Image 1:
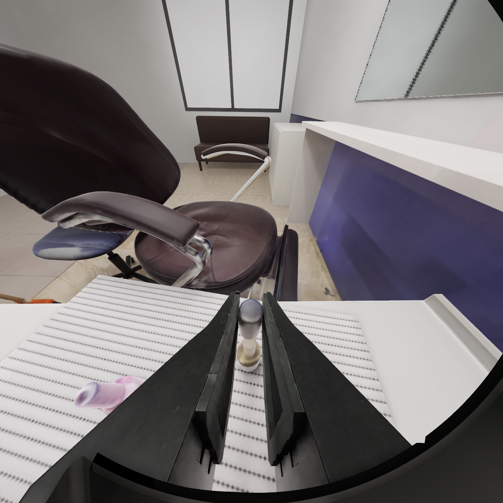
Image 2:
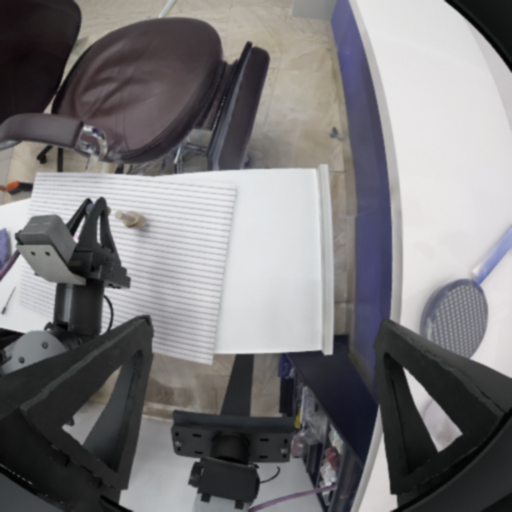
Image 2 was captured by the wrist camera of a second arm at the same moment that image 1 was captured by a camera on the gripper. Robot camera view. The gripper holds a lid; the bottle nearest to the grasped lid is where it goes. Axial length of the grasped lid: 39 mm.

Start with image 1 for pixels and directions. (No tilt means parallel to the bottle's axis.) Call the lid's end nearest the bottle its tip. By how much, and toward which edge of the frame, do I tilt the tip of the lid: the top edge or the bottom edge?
5° toward the bottom edge

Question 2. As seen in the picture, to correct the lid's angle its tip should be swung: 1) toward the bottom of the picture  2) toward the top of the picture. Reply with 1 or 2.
1

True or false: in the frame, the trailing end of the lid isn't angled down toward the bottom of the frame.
False
